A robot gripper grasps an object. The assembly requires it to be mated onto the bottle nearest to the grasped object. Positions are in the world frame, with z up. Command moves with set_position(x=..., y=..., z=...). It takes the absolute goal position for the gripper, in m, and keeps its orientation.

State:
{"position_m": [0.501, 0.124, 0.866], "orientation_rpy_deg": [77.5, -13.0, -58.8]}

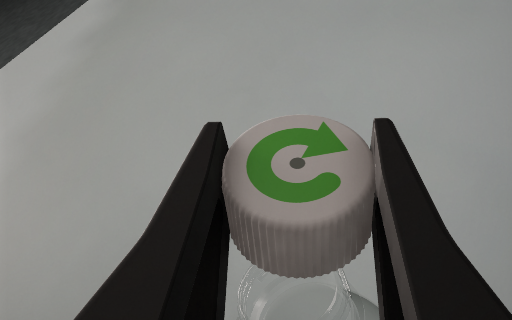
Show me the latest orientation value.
[77.5, -13.0, -58.8]

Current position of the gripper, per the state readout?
[0.501, 0.124, 0.866]

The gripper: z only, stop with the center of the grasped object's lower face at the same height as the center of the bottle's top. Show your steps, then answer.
Now at [0.501, 0.124, 0.866]
Move by [0.000, 0.000, -0.026]
x: 0.501 + 0.000 = 0.501
y: 0.124 + 0.000 = 0.124
z: 0.866 - 0.026 = 0.840
So: set_position(x=0.501, y=0.124, z=0.840)

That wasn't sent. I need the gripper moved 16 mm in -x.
set_position(x=0.485, y=0.124, z=0.866)
